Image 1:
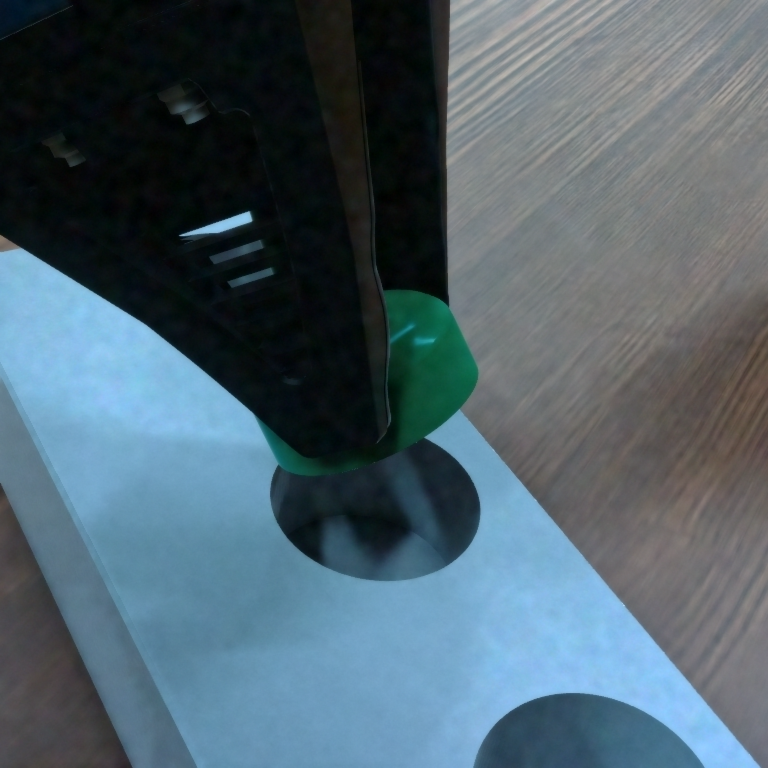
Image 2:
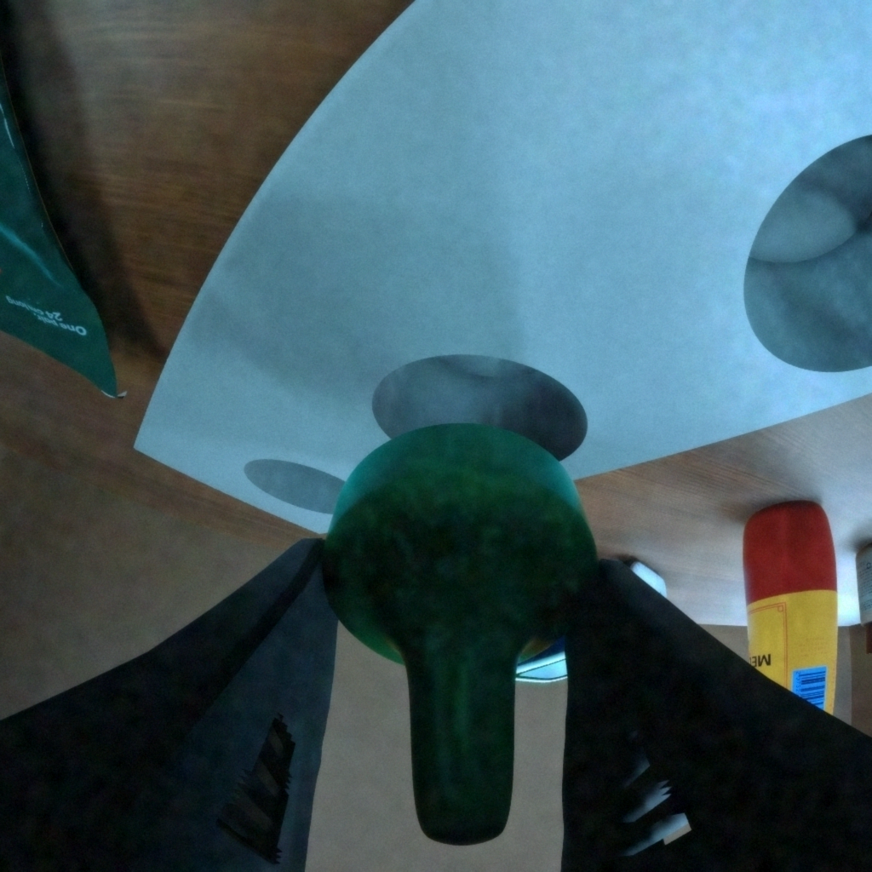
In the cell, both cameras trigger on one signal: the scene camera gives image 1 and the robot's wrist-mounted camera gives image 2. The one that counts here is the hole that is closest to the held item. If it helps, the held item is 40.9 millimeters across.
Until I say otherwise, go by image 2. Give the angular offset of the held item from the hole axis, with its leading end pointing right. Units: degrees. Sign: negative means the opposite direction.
-6
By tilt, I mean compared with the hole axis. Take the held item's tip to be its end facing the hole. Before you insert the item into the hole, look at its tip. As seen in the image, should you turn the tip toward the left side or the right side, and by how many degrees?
The right side, 6 degrees
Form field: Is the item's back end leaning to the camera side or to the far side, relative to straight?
The back end leans 34° to the camera side.
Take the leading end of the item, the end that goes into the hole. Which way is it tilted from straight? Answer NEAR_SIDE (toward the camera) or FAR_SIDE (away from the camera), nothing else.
FAR_SIDE
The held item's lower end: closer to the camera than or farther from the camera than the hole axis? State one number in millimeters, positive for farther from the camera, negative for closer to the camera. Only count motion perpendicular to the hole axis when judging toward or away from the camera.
-2.8
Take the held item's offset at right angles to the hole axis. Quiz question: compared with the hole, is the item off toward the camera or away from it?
Toward it
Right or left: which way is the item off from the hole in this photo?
It's off to the left.
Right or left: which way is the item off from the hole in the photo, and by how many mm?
Left, 0.6 mm
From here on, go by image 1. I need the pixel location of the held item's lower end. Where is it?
[376, 410]
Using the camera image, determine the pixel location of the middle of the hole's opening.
[376, 497]
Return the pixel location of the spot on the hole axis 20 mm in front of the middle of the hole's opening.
[389, 424]
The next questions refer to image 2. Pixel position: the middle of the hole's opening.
[478, 425]
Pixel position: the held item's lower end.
[458, 535]
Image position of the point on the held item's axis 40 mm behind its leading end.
[460, 774]
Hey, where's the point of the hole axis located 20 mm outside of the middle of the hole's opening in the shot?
[464, 524]
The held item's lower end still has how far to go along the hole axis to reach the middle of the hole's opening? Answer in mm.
23.0 mm
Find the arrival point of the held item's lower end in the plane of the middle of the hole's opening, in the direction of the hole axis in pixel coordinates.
[476, 417]
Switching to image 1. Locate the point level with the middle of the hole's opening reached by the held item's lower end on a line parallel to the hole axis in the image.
[361, 495]
